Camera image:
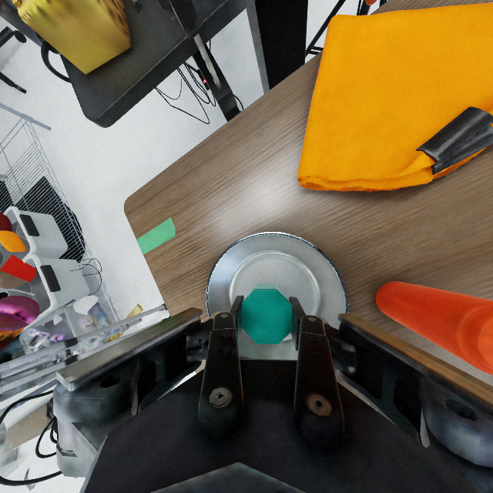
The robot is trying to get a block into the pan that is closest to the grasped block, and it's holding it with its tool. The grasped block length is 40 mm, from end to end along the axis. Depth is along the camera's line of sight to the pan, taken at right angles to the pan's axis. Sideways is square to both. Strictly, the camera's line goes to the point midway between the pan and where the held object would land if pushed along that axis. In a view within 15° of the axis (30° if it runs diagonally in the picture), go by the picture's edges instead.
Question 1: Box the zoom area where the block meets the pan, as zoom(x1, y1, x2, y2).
zoom(90, 210, 350, 470)
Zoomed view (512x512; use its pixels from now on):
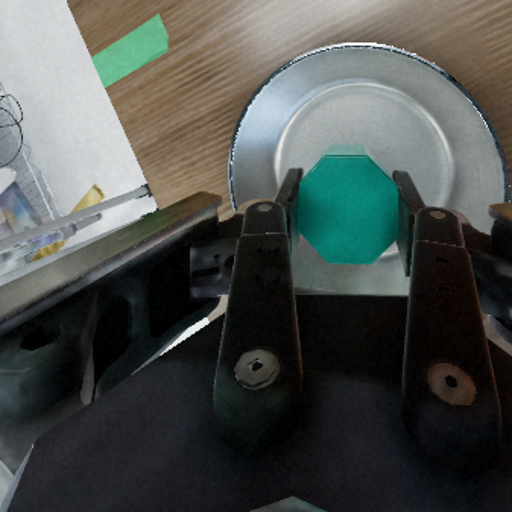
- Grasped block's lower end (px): [347, 185]
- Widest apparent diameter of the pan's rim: 279 px
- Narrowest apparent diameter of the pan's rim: 257 px
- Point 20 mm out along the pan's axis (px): [349, 195]
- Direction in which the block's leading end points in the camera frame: [0.10, 0.10, 0.99]
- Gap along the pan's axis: 8.8 mm
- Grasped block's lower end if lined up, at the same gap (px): [352, 187]
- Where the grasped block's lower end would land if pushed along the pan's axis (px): [350, 179]

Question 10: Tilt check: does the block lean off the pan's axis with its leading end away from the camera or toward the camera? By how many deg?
Away, 9°

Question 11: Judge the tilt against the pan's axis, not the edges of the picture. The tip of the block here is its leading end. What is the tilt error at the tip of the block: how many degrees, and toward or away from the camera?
9° away from the camera
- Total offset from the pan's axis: 2.5 mm
